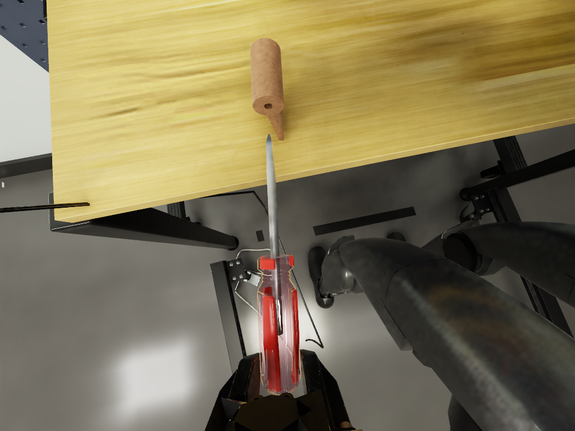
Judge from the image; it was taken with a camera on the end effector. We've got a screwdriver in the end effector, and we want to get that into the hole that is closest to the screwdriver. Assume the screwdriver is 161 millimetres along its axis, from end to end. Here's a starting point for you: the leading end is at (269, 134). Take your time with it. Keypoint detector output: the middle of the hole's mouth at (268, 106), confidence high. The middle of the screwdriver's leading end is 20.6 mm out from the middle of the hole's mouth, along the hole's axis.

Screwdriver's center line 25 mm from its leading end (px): (270, 171)
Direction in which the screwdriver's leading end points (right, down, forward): [-0.05, -1.00, 0.05]
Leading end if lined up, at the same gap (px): (269, 134)
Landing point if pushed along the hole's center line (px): (267, 106)
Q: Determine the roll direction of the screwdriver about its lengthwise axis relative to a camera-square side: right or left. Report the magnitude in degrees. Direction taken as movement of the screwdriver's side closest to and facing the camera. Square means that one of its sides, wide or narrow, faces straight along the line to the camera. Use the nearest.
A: Hard to tell from this view: somewhere between 44.0 degrees left and 5.0 degrees right. I'd look again from closer, or from another side.
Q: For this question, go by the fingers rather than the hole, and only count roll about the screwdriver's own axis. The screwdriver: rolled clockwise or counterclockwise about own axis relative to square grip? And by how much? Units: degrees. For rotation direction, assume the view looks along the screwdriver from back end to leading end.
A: Can't tell exactly from this view: probably between 24.0 degrees clockwise and 24.0 degrees counterclockwise. A closer look or another angle would help.
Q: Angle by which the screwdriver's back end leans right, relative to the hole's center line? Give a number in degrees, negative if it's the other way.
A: -0.2
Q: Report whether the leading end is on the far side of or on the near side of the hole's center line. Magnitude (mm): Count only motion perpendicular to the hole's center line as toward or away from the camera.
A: 0 mm
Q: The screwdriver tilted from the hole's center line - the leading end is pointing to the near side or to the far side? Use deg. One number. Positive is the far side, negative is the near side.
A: -7.2
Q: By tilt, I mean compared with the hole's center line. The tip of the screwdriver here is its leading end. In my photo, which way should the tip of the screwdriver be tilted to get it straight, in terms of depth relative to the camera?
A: Away from the camera
